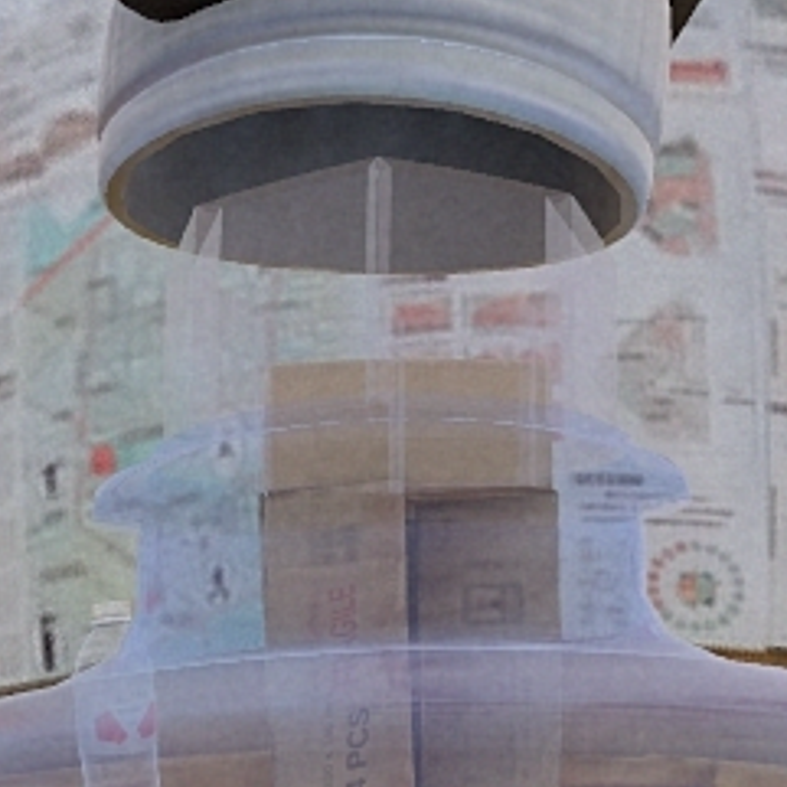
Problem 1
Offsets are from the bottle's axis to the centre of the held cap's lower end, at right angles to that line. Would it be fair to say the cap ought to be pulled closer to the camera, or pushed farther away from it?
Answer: pushed

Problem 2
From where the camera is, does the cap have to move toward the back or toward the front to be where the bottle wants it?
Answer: back

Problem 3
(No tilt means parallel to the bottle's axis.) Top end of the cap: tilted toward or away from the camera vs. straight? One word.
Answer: toward

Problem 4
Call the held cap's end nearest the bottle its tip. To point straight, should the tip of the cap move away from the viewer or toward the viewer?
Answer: toward

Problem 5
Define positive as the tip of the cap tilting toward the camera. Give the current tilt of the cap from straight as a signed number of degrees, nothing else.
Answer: -5

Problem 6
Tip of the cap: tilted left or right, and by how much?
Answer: Left by 4°

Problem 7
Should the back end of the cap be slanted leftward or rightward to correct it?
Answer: It should be slanted leftward.

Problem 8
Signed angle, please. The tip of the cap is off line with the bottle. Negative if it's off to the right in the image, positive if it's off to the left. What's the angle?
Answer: 4°

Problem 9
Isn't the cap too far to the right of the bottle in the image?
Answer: No

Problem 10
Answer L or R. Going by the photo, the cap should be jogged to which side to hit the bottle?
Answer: R
